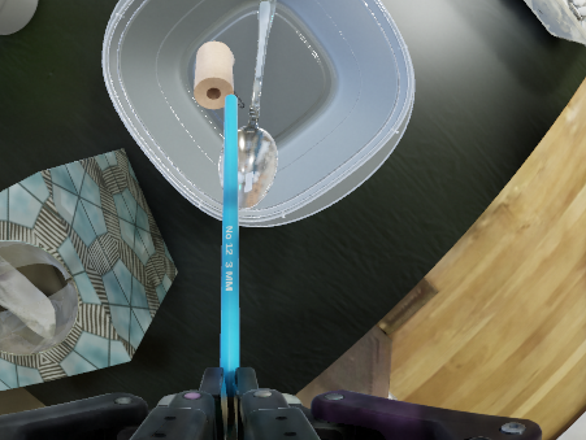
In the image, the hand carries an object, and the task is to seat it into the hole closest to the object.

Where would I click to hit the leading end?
[231, 98]
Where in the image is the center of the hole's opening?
[213, 93]
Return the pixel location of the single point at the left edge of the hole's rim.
[206, 93]
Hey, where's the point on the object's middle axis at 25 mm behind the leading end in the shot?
[230, 128]
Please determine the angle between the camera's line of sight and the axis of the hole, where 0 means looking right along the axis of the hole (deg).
34
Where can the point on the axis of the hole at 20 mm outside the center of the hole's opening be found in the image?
[213, 113]
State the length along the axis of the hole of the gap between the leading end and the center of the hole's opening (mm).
8
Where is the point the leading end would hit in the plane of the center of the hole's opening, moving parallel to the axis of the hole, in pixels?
[230, 90]
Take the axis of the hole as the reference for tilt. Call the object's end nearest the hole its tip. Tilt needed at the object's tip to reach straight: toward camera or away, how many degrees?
Away, 5°
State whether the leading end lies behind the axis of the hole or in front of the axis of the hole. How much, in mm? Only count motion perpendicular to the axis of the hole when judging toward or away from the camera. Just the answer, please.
2 mm in front
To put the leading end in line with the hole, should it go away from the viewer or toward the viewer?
Away
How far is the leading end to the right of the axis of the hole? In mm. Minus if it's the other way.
+10
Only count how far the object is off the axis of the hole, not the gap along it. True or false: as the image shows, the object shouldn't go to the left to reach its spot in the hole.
False
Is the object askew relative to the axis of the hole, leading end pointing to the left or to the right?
Right
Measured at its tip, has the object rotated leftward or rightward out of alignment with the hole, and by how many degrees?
Rightward, 2°
